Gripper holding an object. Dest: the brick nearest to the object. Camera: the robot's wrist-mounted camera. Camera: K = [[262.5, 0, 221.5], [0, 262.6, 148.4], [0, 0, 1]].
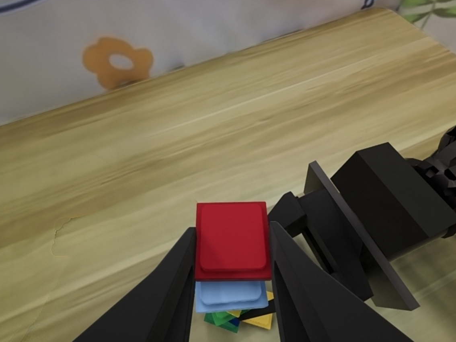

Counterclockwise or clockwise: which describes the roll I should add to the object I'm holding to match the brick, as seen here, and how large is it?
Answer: Counterclockwise, 4.0°.
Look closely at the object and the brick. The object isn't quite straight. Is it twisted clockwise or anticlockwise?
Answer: clockwise
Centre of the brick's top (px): (228, 267)
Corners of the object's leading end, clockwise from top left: (198, 209), (263, 208), (271, 281), (195, 282)
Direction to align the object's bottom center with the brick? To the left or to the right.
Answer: Left
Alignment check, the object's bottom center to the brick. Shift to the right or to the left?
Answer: Left
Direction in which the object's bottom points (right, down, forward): [0.03, 0.54, 0.84]
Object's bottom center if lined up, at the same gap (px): (228, 266)
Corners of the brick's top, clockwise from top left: (198, 240), (253, 235), (263, 299), (199, 305)
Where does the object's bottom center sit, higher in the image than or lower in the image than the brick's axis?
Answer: Higher
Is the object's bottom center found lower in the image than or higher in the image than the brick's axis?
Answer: Higher
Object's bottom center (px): (232, 242)
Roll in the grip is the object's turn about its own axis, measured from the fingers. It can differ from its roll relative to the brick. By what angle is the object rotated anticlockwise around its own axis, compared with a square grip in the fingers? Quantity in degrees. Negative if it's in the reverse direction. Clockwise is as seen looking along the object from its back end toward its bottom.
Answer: 1.0
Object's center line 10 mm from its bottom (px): (232, 237)
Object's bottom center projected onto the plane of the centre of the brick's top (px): (232, 244)
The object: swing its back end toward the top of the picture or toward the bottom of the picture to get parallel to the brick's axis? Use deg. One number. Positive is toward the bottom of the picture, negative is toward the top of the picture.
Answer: -0.4
